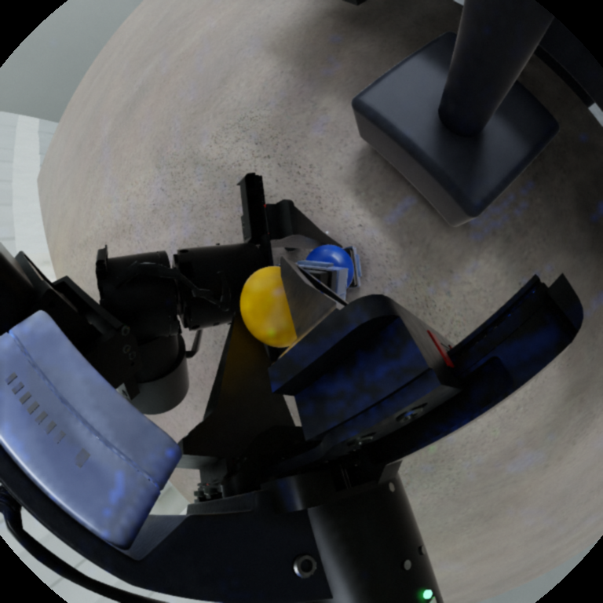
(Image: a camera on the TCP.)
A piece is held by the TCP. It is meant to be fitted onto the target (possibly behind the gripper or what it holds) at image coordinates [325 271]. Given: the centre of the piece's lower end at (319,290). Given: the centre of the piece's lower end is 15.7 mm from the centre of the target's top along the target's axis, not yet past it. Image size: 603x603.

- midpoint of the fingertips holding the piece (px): (266,291)
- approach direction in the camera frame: [0.31, -0.15, 0.94]
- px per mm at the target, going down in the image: 1.3
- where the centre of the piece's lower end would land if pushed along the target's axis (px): (324,288)
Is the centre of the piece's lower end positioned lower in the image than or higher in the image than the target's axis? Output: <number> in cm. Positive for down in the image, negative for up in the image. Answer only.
1.29
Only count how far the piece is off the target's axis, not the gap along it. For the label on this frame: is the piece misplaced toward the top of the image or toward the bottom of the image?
Bottom
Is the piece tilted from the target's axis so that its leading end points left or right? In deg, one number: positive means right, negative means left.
7.1
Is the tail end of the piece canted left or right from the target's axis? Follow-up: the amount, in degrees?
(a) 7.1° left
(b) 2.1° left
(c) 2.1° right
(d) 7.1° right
a
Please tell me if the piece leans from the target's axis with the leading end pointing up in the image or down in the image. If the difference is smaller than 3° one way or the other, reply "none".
none
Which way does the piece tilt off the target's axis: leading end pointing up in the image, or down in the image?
up
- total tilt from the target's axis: 7.4°
